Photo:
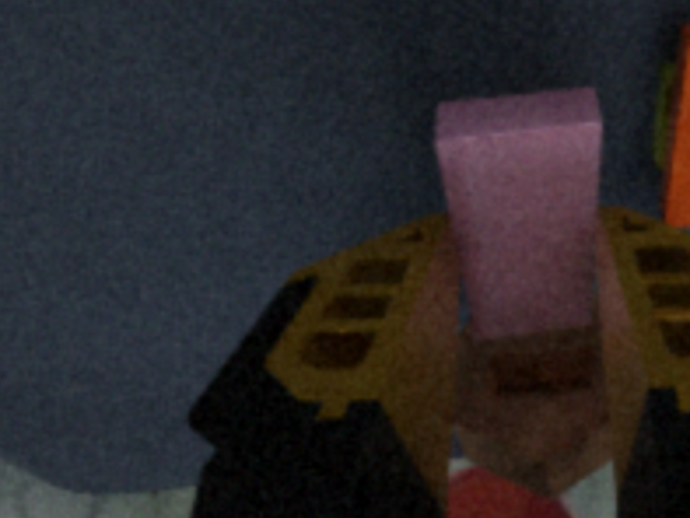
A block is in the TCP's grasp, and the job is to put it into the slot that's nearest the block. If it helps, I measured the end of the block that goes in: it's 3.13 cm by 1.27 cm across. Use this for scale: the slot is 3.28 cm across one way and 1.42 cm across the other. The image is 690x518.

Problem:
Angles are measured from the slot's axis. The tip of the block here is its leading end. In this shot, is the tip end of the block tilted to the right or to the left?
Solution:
It's tilted to the left.
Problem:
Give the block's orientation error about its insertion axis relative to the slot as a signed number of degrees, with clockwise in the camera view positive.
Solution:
-5°
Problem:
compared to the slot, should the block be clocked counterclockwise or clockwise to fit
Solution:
clockwise
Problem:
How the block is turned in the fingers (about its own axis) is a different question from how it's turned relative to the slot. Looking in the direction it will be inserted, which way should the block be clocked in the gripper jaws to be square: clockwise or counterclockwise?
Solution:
Clockwise
